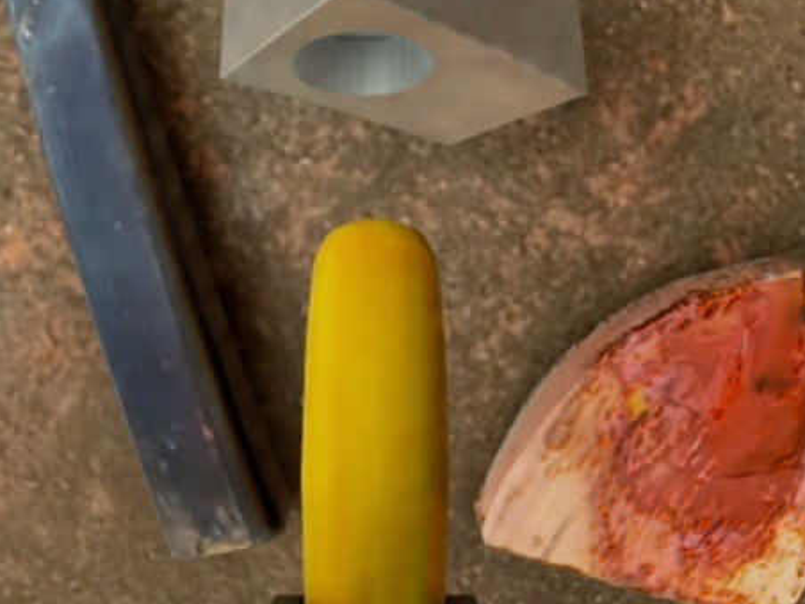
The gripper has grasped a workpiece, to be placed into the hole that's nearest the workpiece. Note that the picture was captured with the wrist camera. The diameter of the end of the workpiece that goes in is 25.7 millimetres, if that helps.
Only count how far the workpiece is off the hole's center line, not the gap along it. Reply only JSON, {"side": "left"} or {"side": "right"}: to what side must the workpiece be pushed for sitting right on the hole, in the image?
{"side": "left"}
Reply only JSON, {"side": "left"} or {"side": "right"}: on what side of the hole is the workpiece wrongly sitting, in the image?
{"side": "right"}
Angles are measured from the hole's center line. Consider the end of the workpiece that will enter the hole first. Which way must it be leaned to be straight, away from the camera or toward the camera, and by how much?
Toward the camera, 9°
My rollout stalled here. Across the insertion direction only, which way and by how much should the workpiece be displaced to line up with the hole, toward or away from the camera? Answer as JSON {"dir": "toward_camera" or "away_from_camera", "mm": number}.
{"dir": "toward_camera", "mm": 11.0}
